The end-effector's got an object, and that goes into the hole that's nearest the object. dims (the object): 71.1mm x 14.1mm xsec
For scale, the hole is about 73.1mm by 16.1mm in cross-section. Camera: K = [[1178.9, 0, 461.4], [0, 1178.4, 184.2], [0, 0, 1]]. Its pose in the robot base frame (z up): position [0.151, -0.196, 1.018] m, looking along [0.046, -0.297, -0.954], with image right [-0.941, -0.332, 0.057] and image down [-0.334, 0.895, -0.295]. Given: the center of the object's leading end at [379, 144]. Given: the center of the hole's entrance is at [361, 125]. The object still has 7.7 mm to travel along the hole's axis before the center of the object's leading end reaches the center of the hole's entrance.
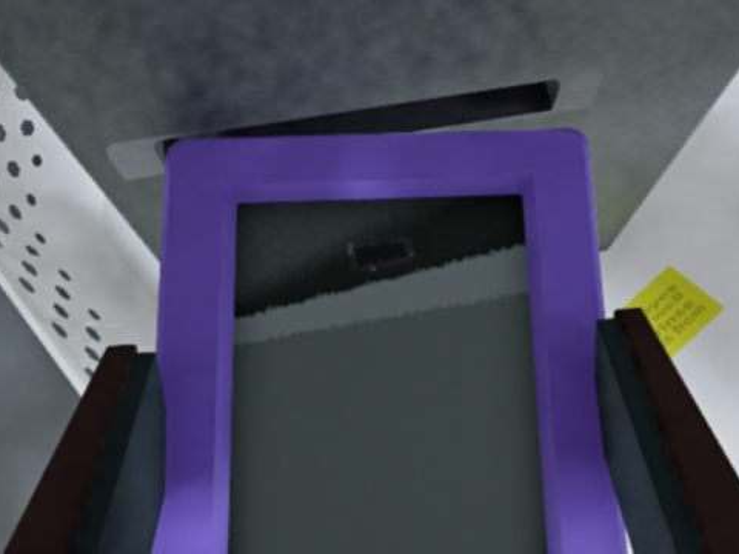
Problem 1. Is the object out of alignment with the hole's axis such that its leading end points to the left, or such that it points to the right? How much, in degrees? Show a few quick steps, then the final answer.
Leading end at [379, 144]
50 mm back along its center line: [386, 438]
If it were straight, that would be at [430, 436]
The difference has a component of 44.0 px to the left
At about 6.36 px/mm, that's 44.0 / 6.36 = 6.9 mm
Its tail end leans asin(6.9 / 50) = 8° that way, so its leading end points to the right
=> 8 degrees right
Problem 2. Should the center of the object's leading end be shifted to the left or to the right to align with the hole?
left
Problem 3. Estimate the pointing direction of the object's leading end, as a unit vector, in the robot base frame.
[0.37, -0.92, -0.08]
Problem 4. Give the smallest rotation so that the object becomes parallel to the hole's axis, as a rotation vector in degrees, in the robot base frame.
[-4, -2, 8]
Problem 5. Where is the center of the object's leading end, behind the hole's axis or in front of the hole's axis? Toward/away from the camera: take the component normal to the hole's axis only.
in front
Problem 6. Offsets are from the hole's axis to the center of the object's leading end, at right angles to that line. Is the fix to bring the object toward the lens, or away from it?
Away from the lens, 10.1 mm.
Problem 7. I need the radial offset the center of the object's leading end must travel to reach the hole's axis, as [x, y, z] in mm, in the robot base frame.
[1.8, 1.1, -10.2]
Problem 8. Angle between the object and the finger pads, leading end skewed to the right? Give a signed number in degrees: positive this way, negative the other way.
2
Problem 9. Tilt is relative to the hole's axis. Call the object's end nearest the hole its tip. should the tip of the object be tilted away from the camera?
no
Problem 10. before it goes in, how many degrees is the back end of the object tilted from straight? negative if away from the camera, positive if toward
+5°
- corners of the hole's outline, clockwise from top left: [149, 141], [563, 78], [551, 110], [166, 170]
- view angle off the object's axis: 66 degrees
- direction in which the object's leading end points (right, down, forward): [-0.05, -0.93, 0.37]
